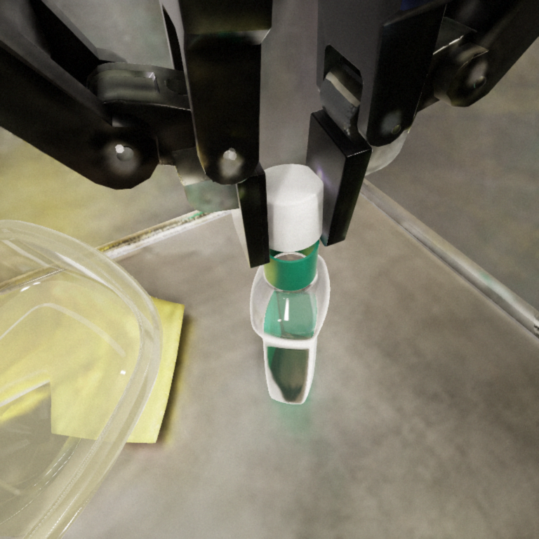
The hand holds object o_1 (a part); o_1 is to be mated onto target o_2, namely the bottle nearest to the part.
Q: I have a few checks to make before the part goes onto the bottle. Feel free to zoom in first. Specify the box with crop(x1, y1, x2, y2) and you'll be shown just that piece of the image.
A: crop(210, 160, 350, 300)
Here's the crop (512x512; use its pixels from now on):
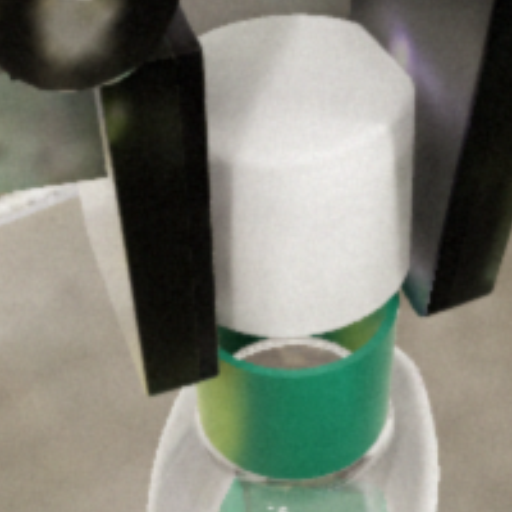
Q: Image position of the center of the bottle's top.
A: (290, 294)
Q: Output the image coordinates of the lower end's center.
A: (290, 254)
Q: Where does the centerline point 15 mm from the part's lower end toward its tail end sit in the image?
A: (280, 118)
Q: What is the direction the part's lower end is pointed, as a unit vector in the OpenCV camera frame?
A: [0.11, 0.67, 0.73]
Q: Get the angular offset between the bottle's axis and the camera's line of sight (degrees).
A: 44°
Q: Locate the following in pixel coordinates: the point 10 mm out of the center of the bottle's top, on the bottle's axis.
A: (289, 213)
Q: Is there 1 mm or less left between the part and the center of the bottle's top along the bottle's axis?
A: yes
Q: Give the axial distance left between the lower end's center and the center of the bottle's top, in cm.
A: 0.10 cm
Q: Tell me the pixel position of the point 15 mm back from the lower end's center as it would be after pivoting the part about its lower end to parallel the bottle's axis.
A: (288, 125)
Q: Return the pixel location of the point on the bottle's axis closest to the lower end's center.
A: (290, 286)
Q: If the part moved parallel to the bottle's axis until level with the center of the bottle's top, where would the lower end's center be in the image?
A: (290, 262)
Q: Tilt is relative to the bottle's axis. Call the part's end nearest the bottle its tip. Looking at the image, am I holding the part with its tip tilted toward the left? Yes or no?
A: No
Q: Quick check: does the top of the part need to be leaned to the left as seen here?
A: No.
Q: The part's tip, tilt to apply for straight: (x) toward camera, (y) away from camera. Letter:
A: y
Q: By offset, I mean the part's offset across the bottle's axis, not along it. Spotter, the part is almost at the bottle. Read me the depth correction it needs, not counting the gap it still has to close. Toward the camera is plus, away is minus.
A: +4.2 mm
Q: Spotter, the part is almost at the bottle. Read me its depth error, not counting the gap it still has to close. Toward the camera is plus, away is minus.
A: -4.2 mm
